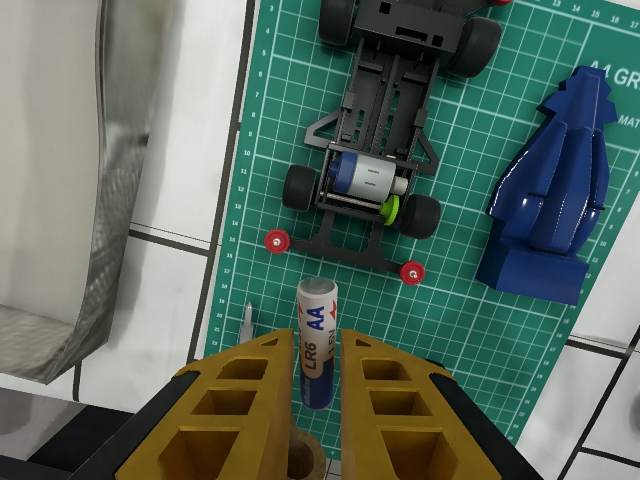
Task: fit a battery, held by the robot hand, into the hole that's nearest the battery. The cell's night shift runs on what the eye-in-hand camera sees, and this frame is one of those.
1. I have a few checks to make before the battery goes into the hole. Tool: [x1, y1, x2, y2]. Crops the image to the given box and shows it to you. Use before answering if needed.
[120, 190, 410, 480]
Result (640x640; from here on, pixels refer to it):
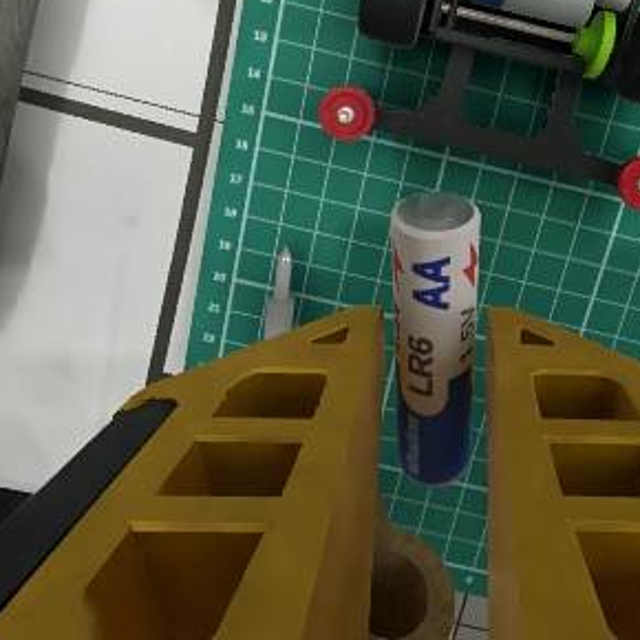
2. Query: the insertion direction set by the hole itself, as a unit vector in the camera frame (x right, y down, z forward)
[-0.22, 0.95, 0.20]
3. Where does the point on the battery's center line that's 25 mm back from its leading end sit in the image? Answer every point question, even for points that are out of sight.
(434, 343)
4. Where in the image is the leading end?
(434, 455)
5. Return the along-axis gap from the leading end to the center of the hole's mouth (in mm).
30.6
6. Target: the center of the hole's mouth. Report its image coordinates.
(389, 592)
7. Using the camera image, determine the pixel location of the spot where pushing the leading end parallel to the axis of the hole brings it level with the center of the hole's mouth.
(398, 592)
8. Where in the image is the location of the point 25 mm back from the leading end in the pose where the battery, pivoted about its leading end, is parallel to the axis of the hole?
(467, 329)
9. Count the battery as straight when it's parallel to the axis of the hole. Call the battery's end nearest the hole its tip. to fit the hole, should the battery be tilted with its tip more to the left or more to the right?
left
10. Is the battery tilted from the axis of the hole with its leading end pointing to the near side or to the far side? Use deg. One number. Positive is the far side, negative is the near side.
11.4
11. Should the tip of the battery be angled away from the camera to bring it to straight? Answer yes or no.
no
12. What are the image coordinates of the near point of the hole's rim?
(377, 636)
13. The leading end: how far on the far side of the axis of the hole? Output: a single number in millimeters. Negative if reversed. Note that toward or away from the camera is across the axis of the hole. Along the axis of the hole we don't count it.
0.5
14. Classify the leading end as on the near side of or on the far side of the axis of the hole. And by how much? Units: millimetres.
0.5 mm to the far side
